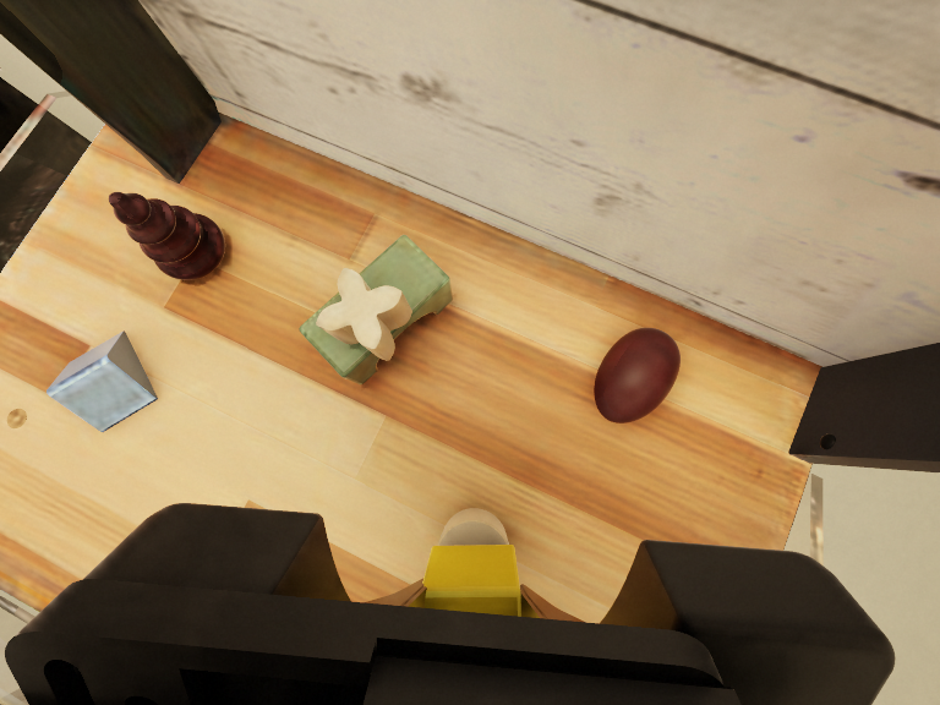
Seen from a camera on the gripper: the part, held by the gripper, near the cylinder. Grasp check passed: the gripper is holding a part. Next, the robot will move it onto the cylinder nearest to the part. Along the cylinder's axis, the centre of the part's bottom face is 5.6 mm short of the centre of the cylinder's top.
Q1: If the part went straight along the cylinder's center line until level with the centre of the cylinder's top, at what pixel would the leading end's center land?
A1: (474, 579)

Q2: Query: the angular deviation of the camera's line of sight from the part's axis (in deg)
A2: 29°

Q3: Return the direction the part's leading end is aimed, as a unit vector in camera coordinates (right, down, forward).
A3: [0.04, -0.02, 1.00]

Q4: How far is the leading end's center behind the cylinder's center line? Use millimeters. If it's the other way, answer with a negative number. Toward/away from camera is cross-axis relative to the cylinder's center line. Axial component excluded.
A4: 6

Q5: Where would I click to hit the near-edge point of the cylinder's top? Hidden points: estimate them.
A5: (475, 519)

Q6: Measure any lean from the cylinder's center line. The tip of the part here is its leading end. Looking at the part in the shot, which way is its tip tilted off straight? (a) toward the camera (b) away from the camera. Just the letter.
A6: a

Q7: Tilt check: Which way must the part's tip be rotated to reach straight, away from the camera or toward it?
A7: The tip must be rotated 13° away from the camera.

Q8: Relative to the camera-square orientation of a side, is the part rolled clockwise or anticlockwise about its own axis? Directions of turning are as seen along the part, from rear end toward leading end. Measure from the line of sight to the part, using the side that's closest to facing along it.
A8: anticlockwise

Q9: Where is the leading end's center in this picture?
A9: (474, 584)

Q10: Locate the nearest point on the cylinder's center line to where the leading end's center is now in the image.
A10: (472, 565)

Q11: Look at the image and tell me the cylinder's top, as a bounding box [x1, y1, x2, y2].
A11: [434, 520, 511, 603]

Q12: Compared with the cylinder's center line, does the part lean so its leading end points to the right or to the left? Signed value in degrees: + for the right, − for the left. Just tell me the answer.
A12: 0

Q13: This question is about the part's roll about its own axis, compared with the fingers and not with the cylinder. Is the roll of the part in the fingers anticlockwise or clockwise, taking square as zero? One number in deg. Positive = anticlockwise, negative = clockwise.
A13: 5

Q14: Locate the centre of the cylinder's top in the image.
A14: (473, 561)

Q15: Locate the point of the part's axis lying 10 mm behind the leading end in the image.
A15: (473, 601)
